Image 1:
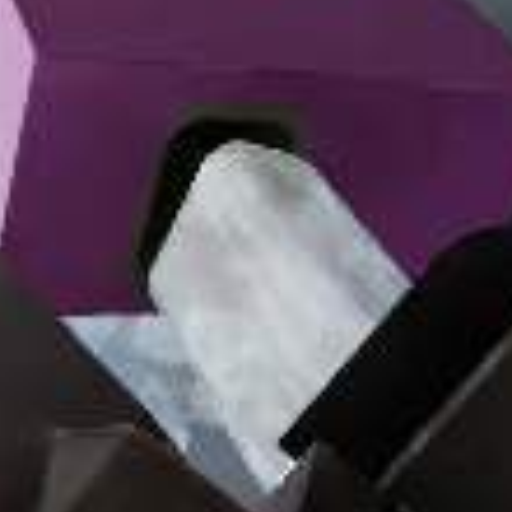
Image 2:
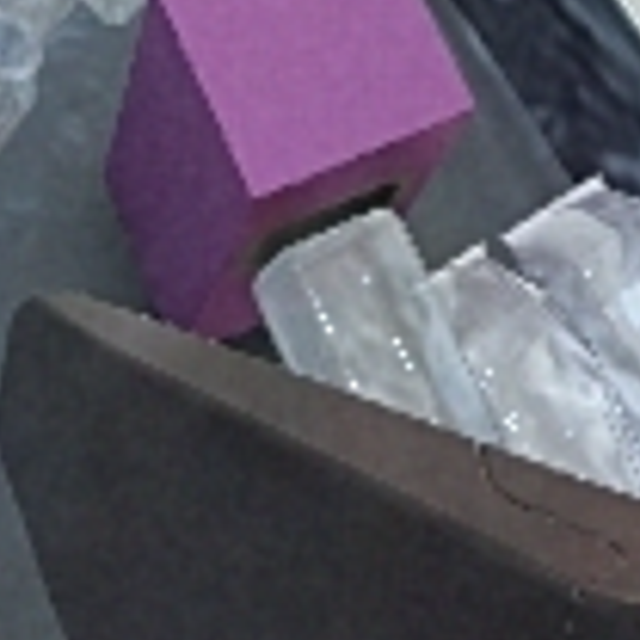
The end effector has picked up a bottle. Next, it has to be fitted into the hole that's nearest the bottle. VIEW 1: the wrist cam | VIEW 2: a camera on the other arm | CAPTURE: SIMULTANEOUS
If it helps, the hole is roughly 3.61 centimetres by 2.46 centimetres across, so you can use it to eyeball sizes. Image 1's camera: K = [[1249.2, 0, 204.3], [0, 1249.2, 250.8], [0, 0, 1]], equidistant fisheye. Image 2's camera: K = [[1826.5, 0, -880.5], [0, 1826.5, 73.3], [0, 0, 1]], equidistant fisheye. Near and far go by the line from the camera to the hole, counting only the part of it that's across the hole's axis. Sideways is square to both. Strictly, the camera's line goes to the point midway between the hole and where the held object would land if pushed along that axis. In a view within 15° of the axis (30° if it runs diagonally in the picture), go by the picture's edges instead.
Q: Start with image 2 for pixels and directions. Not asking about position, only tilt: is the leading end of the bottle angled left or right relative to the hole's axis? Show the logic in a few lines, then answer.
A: Leading end at (320, 244)
30 mm back along its center line: (378, 367)
If it were straight, that would be at (372, 369)
The difference has a component of 6.4 px right
At about 4.54 px/mm, that's 6.4 / 4.54 = 1.4 mm
Its tail end leans asin(1.4 / 30) = 3° that way, so its leading end points left
Final answer: Left
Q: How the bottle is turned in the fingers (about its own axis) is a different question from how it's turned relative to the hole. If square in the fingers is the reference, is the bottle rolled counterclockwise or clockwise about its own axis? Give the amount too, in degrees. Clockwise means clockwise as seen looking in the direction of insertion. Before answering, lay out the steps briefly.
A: Across its leading end, its midline runs from (261, 269) to (376, 219)
Square in the fingers, that would run from (269, 261) to (367, 227)
So it's rolled about 14° counterclockwise
Final answer: 14° counterclockwise
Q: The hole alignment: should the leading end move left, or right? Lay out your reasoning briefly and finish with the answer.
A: Leading end at (320, 244), hole at (324, 225)
Gap along the axis ≈ 3.1 mm
Pushed straight in, it lands at (314, 231)
Its miss has a component of 11.7 px left
Scale that way ≈ 4.44 px/mm
Offset = 11.7 / 4.44 = 2.6 mm
Final answer: Right
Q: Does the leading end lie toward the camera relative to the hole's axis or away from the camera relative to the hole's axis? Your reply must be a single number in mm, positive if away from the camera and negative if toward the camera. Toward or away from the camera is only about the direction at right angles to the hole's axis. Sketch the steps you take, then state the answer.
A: Image 2: leading end at (320, 244), hole at (324, 225)
Image 1: leading end at (226, 225), hole at (215, 205)
Let g be the gap along the axis, d the offset away from image 2's camera, and s the offset to the right in image 2
s ≈ -2.6 mm
In image 2 it looks 3.2 mm out along the axis: 0.97 g + 0.24 d = 3.2
In image 1 it looks 0.0 mm across the axis (right is positive): 0.95 d + 0.3 s = 0.0
Solving: g = 3.1 mm, d = 0.8 mm
Final answer: 0.8
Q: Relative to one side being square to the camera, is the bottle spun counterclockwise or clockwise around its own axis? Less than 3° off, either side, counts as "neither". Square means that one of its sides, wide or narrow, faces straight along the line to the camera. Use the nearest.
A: Clockwise
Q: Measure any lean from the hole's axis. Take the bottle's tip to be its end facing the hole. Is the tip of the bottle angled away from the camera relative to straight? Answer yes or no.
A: no
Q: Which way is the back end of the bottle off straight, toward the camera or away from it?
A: Away from the camera, by 3°.
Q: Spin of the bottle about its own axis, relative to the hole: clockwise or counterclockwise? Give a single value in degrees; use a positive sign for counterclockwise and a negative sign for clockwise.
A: -13
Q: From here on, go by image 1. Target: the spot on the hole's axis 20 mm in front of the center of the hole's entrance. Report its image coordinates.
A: (253, 273)
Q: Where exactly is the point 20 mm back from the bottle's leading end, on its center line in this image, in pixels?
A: (270, 288)
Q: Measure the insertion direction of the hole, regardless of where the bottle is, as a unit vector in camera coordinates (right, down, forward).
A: [-0.31, -0.60, 0.74]
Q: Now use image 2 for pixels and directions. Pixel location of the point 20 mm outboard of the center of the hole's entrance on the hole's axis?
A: (360, 308)
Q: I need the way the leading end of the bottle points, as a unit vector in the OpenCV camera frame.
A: [-0.23, -0.84, 0.50]
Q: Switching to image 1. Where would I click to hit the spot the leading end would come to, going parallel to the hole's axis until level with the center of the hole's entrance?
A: (220, 215)
